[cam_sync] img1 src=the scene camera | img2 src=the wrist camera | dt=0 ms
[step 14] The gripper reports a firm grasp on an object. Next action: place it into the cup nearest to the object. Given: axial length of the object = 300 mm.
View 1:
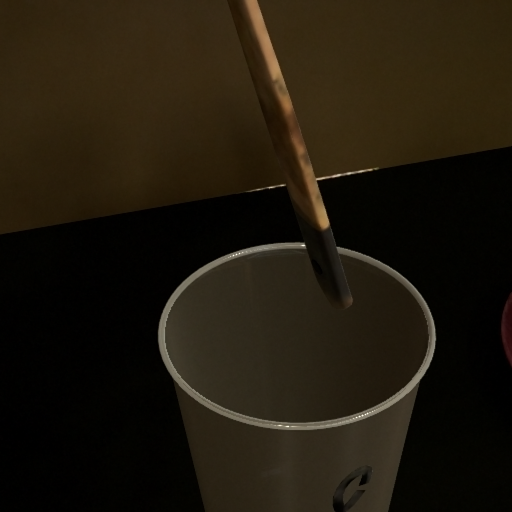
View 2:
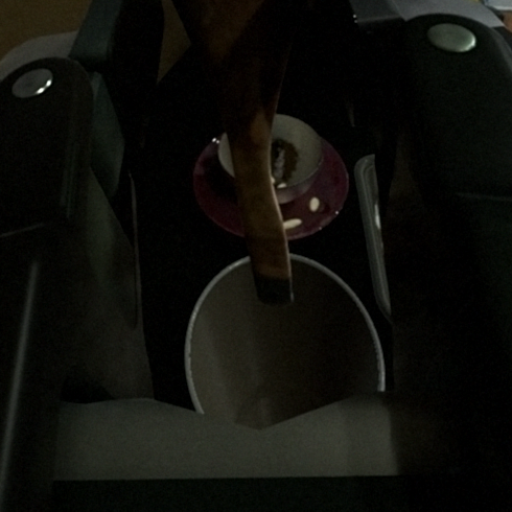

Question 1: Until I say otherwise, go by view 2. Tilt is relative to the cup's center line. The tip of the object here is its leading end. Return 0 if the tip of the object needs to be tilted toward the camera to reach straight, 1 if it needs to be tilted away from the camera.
0

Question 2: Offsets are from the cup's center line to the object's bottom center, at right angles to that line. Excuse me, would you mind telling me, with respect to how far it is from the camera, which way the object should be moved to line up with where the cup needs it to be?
Nearer the camera
